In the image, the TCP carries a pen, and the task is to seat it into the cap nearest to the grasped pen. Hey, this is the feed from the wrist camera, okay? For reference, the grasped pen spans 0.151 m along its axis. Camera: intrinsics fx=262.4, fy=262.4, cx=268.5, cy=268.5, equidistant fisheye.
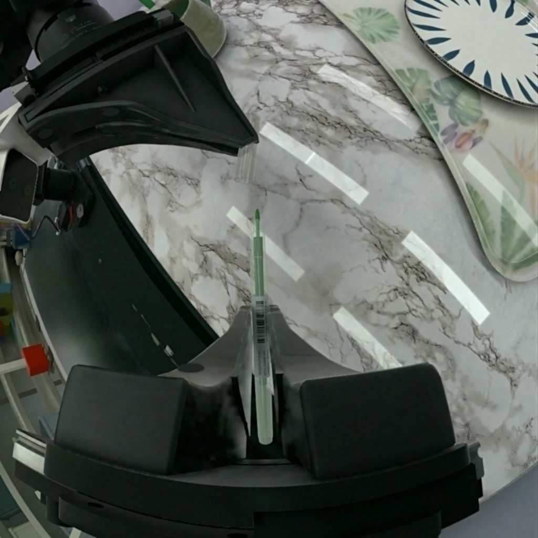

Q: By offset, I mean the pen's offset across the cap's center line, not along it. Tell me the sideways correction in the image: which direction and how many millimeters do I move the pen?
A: Left, 9.3 mm
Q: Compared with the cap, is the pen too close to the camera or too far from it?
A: Too far
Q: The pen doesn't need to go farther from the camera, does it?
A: No, it doesn't.
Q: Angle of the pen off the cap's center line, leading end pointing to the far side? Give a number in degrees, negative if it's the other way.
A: -3
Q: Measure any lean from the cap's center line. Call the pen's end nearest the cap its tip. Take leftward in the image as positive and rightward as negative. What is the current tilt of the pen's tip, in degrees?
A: 8°
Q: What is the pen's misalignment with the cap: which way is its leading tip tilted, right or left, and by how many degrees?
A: Left, 8 degrees
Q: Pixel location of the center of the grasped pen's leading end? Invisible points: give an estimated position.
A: x=257, y=208
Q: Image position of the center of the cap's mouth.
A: x=243, y=180
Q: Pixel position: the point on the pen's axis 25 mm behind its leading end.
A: x=258, y=253
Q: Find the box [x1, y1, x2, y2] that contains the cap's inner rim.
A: [235, 178, 251, 183]
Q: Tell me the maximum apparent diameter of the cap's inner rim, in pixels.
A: 16 px
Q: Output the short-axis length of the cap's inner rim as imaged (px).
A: 5 px
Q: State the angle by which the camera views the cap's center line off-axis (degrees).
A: 71°
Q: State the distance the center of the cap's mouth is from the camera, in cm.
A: 14.2 cm
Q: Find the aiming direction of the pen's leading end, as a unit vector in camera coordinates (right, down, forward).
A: [-0.03, -1.00, -0.06]
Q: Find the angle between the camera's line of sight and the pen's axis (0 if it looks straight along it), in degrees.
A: 80°
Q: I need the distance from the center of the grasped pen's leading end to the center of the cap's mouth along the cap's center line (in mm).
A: 12.4 mm
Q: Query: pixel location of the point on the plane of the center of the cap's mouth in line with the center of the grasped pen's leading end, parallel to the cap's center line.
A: x=259, y=187
